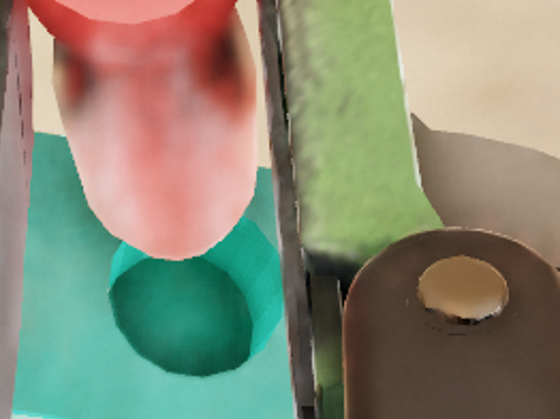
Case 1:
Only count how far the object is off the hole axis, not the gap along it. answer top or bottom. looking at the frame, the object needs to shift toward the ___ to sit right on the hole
bottom
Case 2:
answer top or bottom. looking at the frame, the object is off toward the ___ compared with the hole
top
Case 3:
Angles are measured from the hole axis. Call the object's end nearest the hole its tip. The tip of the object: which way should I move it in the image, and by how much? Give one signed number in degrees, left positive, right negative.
7.6°
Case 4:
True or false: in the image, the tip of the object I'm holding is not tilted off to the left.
True
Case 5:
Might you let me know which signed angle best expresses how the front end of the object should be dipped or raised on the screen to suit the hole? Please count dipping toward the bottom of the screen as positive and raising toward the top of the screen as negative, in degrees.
-3.2°
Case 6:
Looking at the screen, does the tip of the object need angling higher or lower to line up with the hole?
Higher
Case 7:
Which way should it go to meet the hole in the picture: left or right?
Right
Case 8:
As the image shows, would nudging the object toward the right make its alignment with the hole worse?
No
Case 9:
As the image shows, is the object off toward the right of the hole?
No
